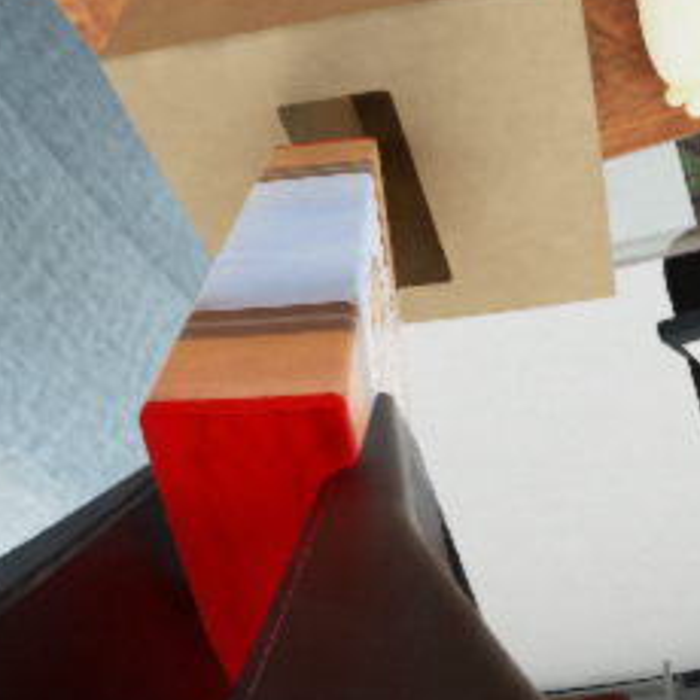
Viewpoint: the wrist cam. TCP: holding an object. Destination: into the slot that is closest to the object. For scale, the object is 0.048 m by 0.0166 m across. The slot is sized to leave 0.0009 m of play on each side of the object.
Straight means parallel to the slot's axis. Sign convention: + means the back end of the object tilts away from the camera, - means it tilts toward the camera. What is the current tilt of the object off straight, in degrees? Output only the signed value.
-28.5
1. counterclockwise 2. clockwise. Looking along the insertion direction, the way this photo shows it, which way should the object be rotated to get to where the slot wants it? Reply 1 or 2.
1
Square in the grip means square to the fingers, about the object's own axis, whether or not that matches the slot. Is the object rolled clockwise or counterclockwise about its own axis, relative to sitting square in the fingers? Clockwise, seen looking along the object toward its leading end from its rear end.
Clockwise
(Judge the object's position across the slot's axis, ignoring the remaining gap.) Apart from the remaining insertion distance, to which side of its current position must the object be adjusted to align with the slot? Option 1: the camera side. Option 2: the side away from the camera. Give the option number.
1
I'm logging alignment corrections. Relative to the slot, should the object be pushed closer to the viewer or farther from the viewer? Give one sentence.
It should be pushed closer to the viewer.
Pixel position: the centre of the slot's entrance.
[372, 204]
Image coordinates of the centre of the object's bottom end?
[344, 279]
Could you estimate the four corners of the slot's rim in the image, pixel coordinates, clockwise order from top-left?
[274, 106], [389, 88], [454, 281], [360, 292]
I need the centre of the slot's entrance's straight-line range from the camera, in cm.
15.1 cm
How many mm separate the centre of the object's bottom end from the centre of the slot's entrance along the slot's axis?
14.0 mm
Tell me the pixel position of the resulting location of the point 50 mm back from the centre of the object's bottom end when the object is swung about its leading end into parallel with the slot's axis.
[315, 573]
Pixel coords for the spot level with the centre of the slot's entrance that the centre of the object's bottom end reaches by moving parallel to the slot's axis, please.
[350, 215]
